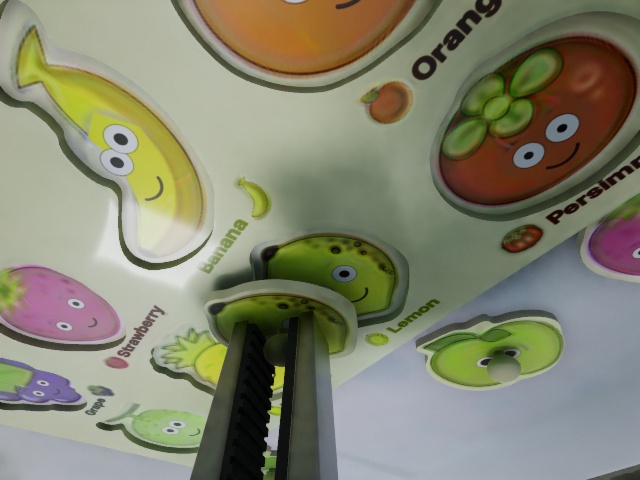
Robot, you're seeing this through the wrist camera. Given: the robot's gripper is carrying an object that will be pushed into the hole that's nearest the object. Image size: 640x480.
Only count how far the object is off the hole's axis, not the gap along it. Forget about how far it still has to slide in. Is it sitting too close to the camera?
No

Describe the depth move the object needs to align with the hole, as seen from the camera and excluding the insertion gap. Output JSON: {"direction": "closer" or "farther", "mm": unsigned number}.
{"direction": "closer", "mm": 14}

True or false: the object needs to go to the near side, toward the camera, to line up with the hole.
True

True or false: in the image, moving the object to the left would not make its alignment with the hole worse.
False

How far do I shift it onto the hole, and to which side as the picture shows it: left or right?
15 mm to the right

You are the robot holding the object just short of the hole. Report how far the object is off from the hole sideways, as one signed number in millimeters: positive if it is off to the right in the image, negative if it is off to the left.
-15 mm

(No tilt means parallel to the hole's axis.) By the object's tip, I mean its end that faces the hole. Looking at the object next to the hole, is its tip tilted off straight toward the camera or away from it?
Its tip is tilted off toward the camera.

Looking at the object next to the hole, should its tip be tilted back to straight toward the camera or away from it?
Its tip should be tilted back away from the camera.
